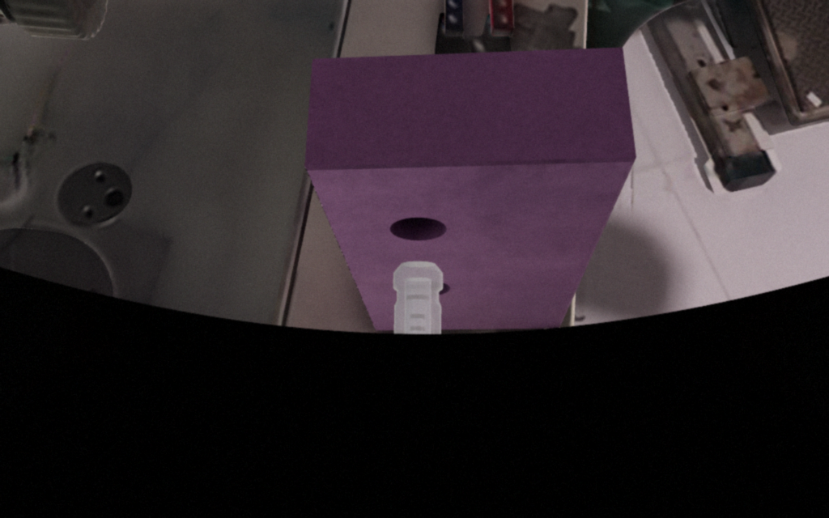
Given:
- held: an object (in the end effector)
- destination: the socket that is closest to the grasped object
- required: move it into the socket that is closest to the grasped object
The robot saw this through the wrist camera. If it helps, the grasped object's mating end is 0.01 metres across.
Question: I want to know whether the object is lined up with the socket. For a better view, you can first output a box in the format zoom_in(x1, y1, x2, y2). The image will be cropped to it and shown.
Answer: zoom_in(330, 160, 510, 340)
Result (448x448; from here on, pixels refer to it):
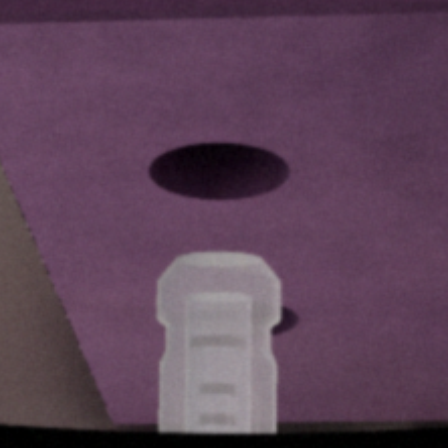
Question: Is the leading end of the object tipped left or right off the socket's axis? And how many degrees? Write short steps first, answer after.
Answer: Leading end at (219, 259)
10 mm back along its center line: (218, 382)
If it were straight, that would be at (218, 377)
The difference has a component of 0.7 px left
At about 12.59 px/mm, that's 0.7 / 12.59 = 0.1 mm
Its rear end leans asin(0.1 / 10) = 1° that way, so its leading end points right
Final answer: 1° right
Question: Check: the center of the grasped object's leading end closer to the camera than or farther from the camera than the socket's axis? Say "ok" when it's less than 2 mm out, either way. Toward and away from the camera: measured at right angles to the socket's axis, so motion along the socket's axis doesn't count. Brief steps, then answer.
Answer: Leading end at (219, 259), socket at (219, 172)
Gap along the axis ≈ 10.5 mm
Pushed straight in, it lands at (220, 141)
Its miss has a component of 30.5 px closer to the camera
Scale that way ≈ 4.88 px/mm
Offset = 30.5 / 4.88 = 6.2 mm
Final answer: Closer
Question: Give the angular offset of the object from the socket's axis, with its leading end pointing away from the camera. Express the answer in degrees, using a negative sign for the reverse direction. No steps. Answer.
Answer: -11
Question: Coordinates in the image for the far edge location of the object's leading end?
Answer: (219, 269)
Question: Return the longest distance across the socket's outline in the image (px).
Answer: 141
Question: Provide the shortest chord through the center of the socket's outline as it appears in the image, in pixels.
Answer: 58
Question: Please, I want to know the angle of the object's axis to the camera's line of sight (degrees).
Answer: 80
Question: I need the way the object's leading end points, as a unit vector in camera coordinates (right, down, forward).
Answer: [0.01, -0.98, 0.18]
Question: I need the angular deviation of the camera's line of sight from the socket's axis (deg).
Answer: 66
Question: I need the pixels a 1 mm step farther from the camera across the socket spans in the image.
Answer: 4.7
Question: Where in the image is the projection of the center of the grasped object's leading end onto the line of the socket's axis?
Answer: (218, 286)
